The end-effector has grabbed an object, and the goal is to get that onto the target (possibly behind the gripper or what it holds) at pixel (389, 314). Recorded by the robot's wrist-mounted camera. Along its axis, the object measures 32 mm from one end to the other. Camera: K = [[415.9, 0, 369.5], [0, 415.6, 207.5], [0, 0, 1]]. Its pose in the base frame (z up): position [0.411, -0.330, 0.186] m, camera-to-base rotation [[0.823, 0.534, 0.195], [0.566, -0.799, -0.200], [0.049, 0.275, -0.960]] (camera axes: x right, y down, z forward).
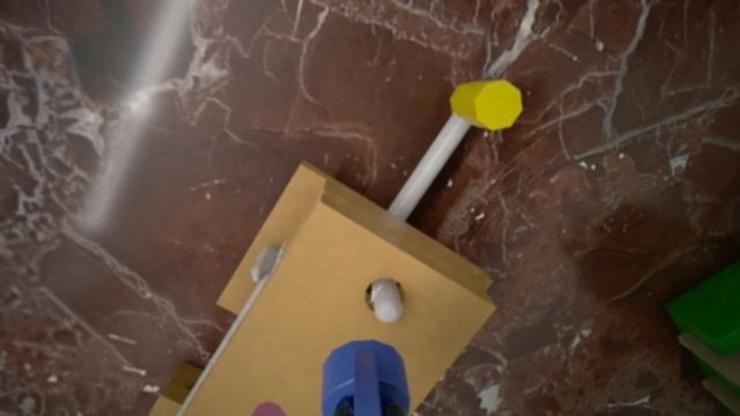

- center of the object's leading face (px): (363, 368)
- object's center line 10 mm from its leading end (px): (365, 401)
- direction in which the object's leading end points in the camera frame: [-0.06, -0.47, 0.88]
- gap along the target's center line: 27.5 mm
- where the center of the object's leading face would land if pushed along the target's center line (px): (360, 314)

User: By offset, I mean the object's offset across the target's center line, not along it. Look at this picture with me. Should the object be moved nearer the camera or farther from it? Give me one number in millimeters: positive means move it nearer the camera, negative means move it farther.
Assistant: -1.5 mm

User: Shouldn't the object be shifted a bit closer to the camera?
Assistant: No

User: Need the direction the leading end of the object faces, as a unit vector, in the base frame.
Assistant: [-0.13, 0.16, -0.98]

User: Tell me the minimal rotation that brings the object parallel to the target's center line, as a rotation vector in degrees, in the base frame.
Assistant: [-9, -7, 0]

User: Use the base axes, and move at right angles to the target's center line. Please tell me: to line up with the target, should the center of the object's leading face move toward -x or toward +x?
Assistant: +x

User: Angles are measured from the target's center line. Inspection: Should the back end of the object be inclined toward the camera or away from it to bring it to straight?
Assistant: The back end should be inclined 12° toward the camera.

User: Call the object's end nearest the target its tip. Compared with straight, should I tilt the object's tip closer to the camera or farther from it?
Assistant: Farther from the camera.
